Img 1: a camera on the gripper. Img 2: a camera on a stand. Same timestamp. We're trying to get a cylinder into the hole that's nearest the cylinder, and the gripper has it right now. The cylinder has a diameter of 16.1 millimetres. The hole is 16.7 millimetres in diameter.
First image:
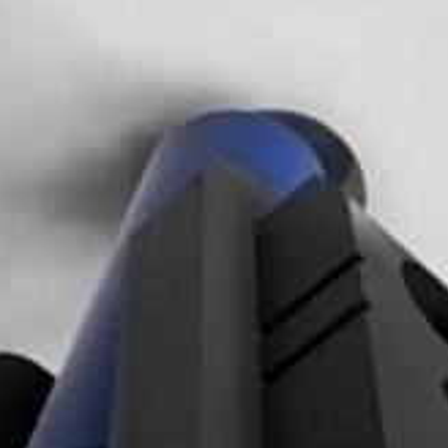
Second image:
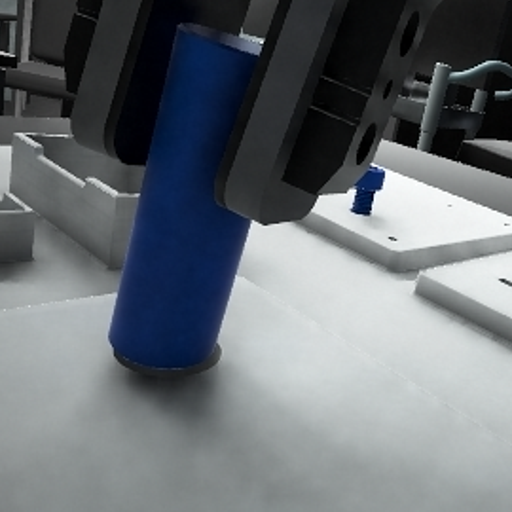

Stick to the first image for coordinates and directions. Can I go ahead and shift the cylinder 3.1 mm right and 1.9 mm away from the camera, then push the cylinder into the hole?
No. Tilt the cylinder's tail end 6° right and 4° toward the camera, pivoting on its leading end. Then make that move, and guide it straight in.
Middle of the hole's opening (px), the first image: (271, 200)
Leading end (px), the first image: (236, 194)
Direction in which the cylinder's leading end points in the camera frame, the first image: [0.21, -0.51, 0.84]
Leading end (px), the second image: (163, 340)
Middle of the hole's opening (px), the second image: (169, 349)
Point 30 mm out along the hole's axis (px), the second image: (194, 180)
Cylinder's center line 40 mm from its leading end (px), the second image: (223, 106)
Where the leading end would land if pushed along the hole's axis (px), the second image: (160, 359)
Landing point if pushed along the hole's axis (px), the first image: (237, 180)

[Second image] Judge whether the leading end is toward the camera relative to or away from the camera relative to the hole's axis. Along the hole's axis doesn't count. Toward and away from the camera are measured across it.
Toward

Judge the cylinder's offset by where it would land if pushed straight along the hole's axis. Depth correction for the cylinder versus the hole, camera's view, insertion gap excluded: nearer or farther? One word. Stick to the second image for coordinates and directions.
farther
